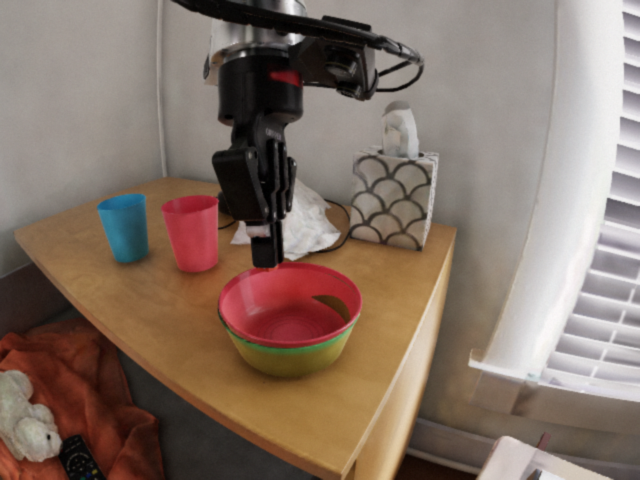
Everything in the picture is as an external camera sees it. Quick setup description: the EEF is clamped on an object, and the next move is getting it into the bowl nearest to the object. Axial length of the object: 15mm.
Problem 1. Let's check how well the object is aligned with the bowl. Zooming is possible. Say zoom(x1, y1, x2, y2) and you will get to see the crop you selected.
zoom(120, 130, 420, 430)
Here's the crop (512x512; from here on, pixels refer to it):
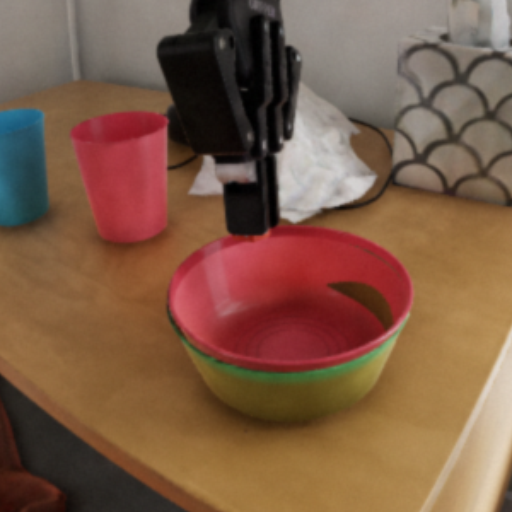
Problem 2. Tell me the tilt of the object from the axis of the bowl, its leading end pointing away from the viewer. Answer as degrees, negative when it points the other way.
-16
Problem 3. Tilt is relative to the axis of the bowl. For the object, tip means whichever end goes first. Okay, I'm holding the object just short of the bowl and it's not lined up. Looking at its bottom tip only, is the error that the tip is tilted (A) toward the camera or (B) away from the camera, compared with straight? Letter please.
A
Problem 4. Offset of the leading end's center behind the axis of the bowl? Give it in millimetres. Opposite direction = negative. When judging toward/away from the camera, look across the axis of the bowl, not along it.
27.2
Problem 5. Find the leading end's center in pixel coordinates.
[251, 238]
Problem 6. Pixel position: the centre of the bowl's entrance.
[290, 283]
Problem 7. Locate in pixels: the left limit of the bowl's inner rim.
[172, 288]
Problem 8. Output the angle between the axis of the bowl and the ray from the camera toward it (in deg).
56 degrees
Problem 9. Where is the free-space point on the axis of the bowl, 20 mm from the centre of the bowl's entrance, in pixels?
[288, 248]
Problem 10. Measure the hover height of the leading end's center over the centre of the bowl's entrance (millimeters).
11.1 mm
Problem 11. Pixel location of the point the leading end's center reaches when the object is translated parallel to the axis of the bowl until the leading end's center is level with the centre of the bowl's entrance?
[252, 256]
